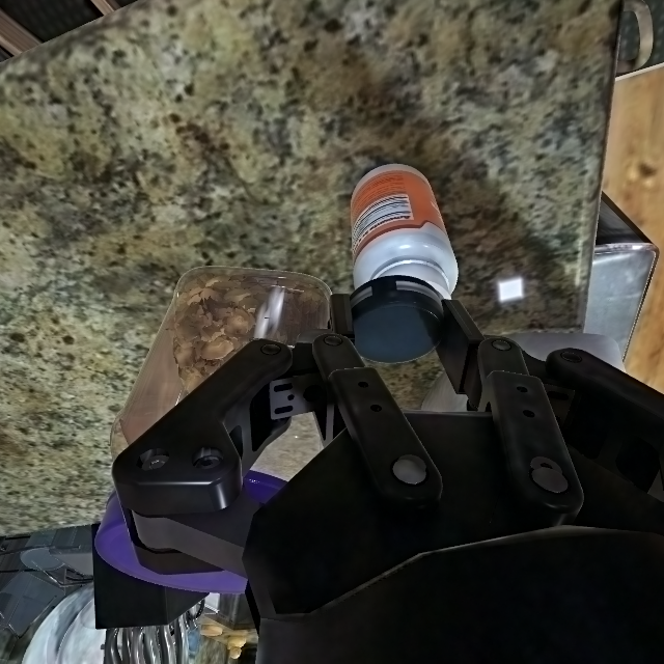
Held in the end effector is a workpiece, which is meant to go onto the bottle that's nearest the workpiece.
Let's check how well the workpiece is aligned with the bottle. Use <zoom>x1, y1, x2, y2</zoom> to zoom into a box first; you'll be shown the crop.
<zoom>270, 170, 510, 410</zoom>
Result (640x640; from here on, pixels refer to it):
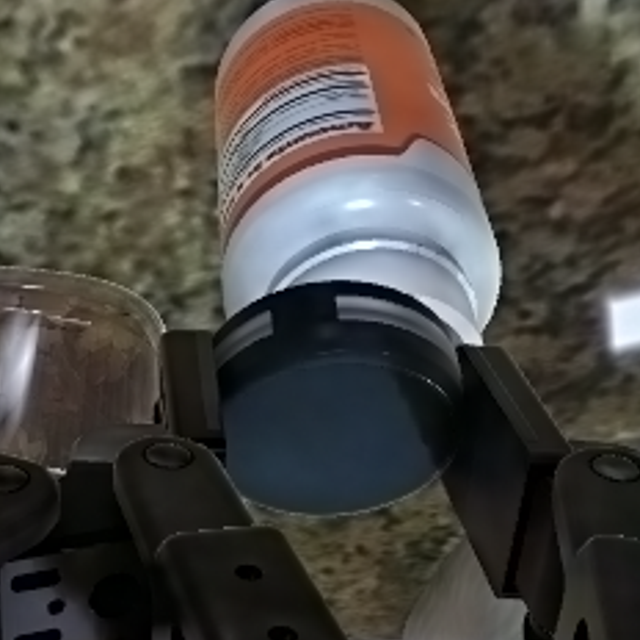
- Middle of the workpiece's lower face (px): (325, 372)
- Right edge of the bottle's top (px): (487, 361)
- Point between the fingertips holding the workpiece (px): (324, 392)
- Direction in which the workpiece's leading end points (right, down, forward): [0.00, -0.77, 0.64]
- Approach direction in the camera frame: [0.01, -0.69, 0.72]
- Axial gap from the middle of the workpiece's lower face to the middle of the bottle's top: 11.9 mm
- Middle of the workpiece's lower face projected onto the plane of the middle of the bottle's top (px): (319, 323)
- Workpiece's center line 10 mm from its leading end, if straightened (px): (331, 417)

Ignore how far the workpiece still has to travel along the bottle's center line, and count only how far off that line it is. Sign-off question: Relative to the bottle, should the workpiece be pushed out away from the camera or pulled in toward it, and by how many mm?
Out away from the camera, 13.8 mm

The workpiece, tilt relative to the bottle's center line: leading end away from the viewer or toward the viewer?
Toward

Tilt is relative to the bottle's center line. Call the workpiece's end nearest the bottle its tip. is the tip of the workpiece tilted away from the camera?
no
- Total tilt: 7 degrees
